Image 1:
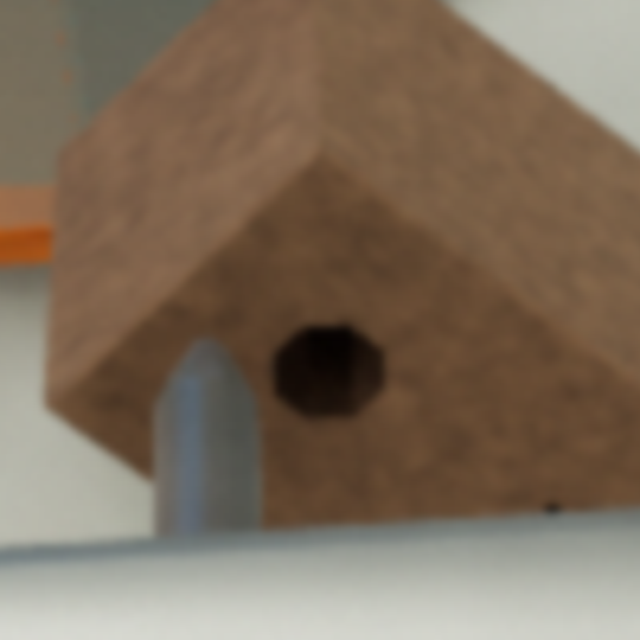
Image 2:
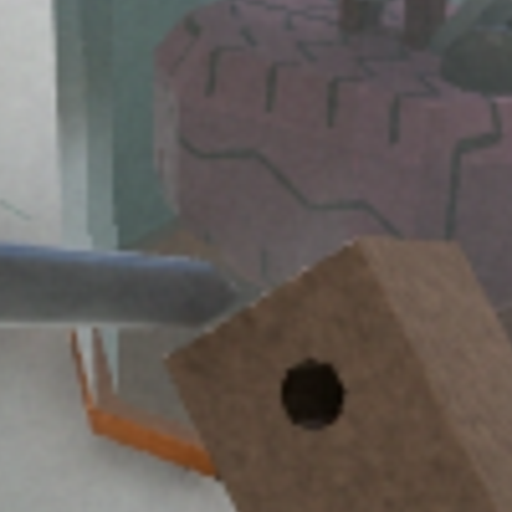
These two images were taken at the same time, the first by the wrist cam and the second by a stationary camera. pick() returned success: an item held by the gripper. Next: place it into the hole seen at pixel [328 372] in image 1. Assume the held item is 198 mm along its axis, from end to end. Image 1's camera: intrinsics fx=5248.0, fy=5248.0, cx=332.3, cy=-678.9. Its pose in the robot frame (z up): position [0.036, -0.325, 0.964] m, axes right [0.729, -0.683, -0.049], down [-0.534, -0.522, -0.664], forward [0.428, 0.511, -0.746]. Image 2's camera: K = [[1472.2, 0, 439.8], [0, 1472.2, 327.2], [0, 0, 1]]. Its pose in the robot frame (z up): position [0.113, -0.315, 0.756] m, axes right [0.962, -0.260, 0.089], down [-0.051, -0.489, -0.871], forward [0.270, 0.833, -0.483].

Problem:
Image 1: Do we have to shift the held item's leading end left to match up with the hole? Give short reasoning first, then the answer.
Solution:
Leading end at (206, 350), hole at (328, 372)
Gap along the axis ≈ 8.6 mm
Pushed straight in, it lands at (207, 266)
Its miss has a component of 120.3 px left
Scale that way ≈ 16.16 px/mm
Offset = 120.3 / 16.16 = 7.4 mm
Answer: no

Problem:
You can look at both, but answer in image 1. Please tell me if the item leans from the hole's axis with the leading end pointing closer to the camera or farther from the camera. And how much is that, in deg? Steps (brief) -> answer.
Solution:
If it were straight, the item would be seen about 36° from end-on
It's seen about 34° from end-on
Its rear end leans 36 - 34 = 2° closer to the camera, so its leading end points farther from the camera
Answer: 2 degrees farther

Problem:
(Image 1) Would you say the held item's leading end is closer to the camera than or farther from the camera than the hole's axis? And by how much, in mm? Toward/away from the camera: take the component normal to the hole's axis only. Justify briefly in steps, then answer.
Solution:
Image 1: leading end at (206, 350), hole at (328, 372)
Image 2: leading end at (230, 295), hole at (312, 394)
Let g be the gap along the axis, d the offset away from image 1's camera, and s the offset to the right in image 1
s ≈ -7.4 mm
In image 1 it looks -1.4 mm out along the axis: 0.6 g + 0.8 d + 0.02 s = -1.4
In image 2 it looks -10.7 mm across the axis (down is positive): 0.87 d + 0.49 s = -10.7
Solving: g = 8.8 mm, d = -8.1 mm
Answer: 8.1 mm closer
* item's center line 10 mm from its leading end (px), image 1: (207, 448)
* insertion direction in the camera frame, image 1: [-0.01, -0.43, 0.90]
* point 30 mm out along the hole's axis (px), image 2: (147, 422)
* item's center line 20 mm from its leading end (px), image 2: (115, 289)
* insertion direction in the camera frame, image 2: [0.37, -0.03, 0.93]
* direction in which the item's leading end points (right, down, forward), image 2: [0.34, 0.00, 0.94]
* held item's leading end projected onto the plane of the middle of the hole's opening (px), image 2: (273, 294)
